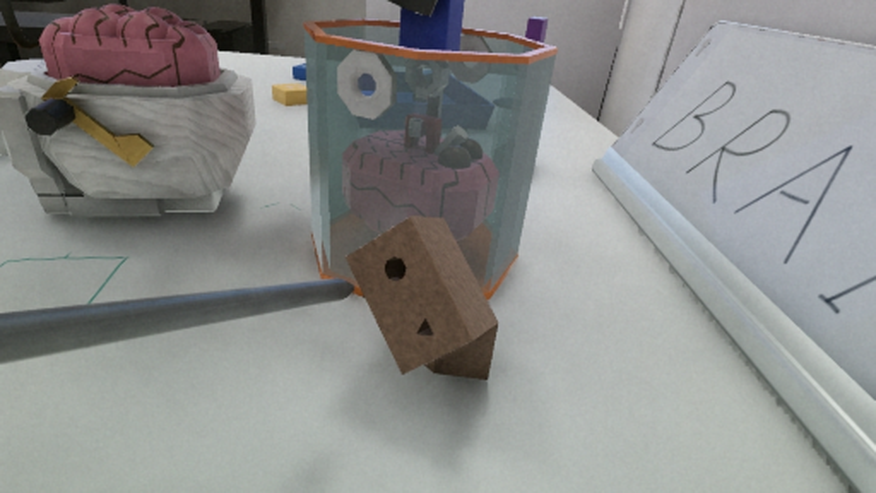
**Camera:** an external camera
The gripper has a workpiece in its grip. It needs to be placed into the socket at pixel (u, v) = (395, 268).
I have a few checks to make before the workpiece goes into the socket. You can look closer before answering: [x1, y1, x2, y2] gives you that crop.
[260, 200, 440, 380]
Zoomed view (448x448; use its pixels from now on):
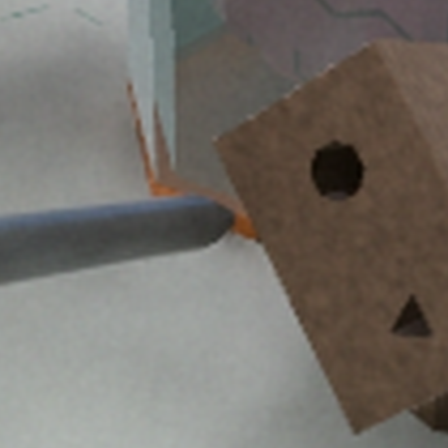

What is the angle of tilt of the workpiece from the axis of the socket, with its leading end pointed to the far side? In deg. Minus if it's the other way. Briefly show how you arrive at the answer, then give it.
Leading end at [229, 217]
30 mm back along its center line: [67, 241]
If it were straight, that would be at [61, 252]
The difference has a component of 8.0 px to the near side
At about 8.64 px/mm, that's 8.0 / 8.64 = 0.9 mm
Its tail end leans asin(0.9 / 30) = 2° that way, so its leading end points to the far side
Final answer: 2

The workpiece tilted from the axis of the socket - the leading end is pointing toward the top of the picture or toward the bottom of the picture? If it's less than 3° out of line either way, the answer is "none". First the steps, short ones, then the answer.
Leading end at [229, 217]
30 mm back along its center line: [67, 241]
If it were straight, that would be at [61, 252]
The difference has a component of 10.1 px toward the top of the picture
At about 10.64 px/mm, that's 10.1 / 10.64 = 0.9 mm
Its tail end leans asin(0.9 / 30) = 2° that way, so its leading end points toward the bottom of the picture
Final answer: none

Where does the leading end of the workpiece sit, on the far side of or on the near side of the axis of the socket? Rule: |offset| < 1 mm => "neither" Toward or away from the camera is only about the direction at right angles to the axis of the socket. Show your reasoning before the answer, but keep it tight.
Leading end at [229, 217], socket at [337, 171]
Gap along the axis ≈ 8.6 mm
Pushed straight in, it lands at [266, 210]
Its miss has a component of 76.5 px to the far side
Scale that way ≈ 7.26 px/mm
Offset = 76.5 / 7.26 = 10.5 mm
Final answer: Far side

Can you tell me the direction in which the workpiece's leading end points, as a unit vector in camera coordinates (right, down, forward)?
[0.34, 0.00, 0.94]
